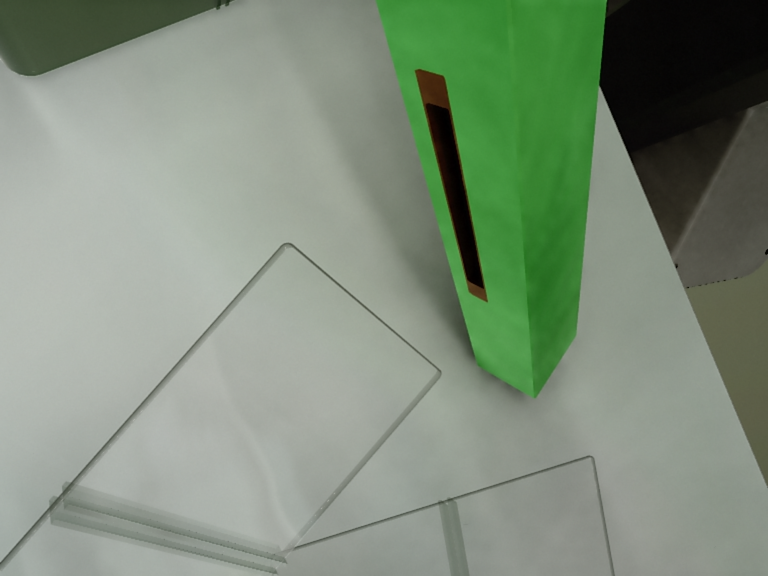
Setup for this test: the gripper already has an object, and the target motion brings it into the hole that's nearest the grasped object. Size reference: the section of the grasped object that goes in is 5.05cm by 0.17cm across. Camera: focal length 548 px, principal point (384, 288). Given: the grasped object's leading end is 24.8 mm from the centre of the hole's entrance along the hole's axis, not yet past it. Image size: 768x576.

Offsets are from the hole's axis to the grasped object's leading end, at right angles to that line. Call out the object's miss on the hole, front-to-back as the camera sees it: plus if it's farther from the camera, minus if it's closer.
+4.8 mm
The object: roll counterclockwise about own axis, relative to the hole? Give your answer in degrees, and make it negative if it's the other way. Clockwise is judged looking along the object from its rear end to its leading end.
18
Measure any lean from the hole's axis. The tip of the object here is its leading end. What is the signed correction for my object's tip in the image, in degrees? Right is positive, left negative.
-3°
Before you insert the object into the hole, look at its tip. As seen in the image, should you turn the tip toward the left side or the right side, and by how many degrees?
The left side, 3 degrees
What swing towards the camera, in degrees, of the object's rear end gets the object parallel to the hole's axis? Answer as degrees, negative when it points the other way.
14
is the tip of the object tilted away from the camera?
no
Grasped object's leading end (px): (377, 316)
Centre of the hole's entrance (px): (460, 213)
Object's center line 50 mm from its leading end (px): (199, 520)
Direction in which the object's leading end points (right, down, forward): [0.66, -0.75, 0.03]
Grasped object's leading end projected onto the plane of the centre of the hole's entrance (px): (452, 221)
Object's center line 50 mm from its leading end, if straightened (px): (192, 552)
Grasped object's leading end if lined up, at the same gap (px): (382, 312)
